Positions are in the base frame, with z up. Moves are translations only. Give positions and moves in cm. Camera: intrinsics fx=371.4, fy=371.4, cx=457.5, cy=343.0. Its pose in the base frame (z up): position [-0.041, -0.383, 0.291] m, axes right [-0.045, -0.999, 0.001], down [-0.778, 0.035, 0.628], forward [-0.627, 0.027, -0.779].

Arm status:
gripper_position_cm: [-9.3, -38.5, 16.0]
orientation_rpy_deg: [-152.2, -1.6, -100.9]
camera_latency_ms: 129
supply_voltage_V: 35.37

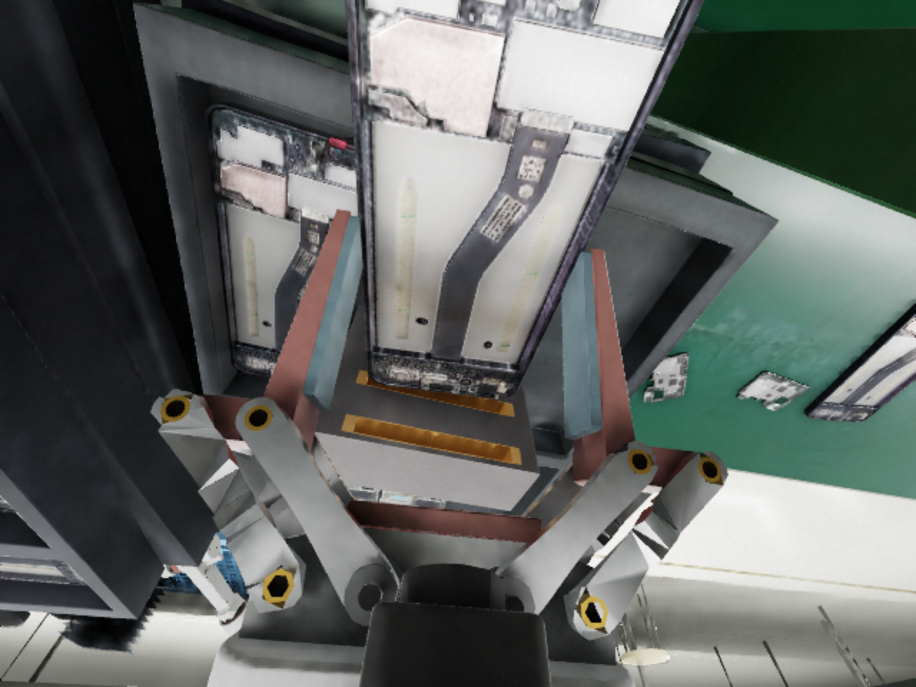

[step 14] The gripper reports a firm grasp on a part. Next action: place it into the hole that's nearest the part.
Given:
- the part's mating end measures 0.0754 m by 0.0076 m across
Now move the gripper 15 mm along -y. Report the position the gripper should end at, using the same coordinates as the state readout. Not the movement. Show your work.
Now at [-9.3, -38.5, 16.0]
Move by [0.0, -1.5, 0.0]
x: -9.3 + 0.0 = -9.3
y: -38.5 - 1.5 = -40.0
z: 16.0 + 0.0 = 16.0
=> [-9.3, -40.0, 16.0]
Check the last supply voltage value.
35.37 V
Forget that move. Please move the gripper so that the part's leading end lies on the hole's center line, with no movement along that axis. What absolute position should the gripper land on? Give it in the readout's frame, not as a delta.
[-9.3, -38.5, 16.0]
